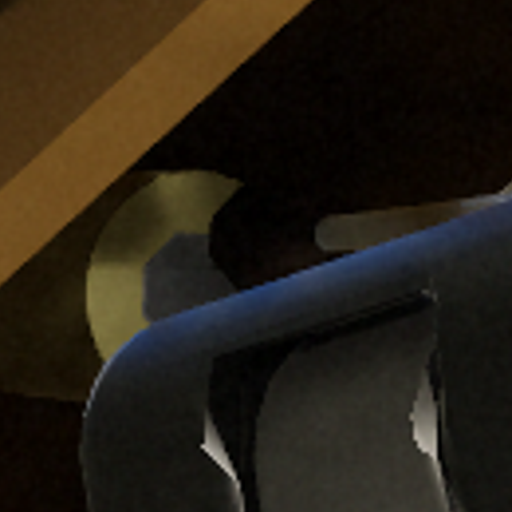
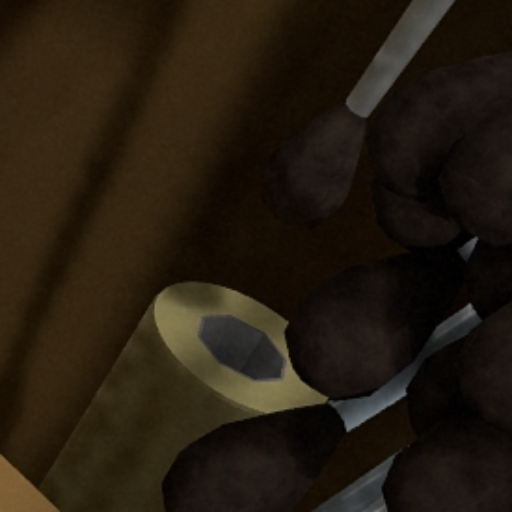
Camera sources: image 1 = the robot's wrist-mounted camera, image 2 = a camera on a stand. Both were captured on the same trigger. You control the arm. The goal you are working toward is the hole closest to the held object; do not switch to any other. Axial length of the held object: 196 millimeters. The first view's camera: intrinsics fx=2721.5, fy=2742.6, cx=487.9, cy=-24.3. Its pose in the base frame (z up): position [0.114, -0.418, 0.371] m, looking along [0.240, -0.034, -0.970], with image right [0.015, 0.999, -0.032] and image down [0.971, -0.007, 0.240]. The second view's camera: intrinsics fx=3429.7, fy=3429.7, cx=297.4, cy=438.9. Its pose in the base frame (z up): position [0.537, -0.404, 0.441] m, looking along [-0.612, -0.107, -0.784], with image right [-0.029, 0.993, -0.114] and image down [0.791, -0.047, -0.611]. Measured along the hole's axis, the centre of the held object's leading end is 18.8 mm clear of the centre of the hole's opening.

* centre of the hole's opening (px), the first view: (196,291)
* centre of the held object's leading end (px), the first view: (235,241)
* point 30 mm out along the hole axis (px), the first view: (315,295)
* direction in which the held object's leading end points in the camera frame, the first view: [-0.58, 0.11, 0.81]
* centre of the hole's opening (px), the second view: (242,348)
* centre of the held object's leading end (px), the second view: (281,215)
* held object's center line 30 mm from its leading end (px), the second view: (396,53)
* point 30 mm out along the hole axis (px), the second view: (343,188)
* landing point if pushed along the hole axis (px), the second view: (220,313)
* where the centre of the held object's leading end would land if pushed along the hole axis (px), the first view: (164,241)
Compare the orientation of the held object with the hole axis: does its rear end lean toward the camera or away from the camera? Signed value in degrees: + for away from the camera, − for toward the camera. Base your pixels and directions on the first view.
3
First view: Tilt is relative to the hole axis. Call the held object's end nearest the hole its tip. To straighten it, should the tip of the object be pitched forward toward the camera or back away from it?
The tip should be pitched back away from the camera.
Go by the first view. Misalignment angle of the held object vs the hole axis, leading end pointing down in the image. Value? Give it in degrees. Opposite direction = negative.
2
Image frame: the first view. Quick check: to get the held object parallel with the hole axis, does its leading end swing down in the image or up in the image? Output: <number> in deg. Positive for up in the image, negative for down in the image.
2
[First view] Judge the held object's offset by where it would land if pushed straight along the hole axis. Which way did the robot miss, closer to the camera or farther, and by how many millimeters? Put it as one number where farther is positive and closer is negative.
-4.3 mm
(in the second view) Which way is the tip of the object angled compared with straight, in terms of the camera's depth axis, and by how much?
Toward the camera, 3°
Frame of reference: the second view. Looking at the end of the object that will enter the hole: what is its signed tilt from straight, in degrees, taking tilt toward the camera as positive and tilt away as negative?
3°
